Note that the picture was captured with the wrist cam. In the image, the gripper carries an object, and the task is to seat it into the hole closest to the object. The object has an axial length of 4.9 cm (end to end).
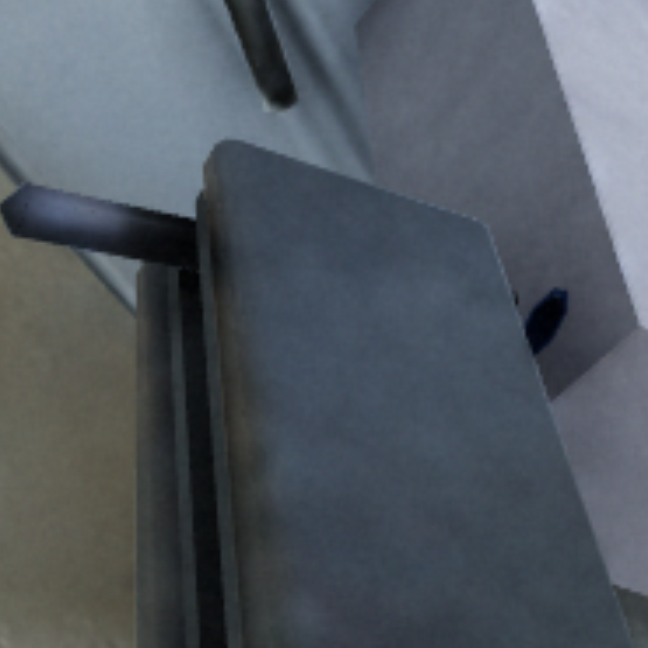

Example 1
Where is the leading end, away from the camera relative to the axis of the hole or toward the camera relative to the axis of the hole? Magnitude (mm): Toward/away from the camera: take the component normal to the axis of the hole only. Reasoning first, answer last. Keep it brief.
Leading end at (518, 312), hole at (543, 322)
Gap along the axis ≈ 1.3 mm
Pushed straight in, it lands at (528, 317)
Its miss has a component of 15.8 px away from the camera
Scale that way ≈ 6.12 px/mm
Offset = 15.8 / 6.12 = 2.6 mm
=> away, 2.6 mm
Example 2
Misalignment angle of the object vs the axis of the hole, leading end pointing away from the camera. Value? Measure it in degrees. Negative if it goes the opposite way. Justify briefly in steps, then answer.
If it were straight, the object would be seen about 56° from end-on
It's seen about 53° from end-on
Its tail end leans 56 - 53 = 3° toward the camera, so its leading end points away from the camera
=> 3
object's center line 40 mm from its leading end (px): (112, 228)
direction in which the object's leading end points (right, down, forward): [0.80, 0.17, 0.58]
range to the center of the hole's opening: 12.1 cm
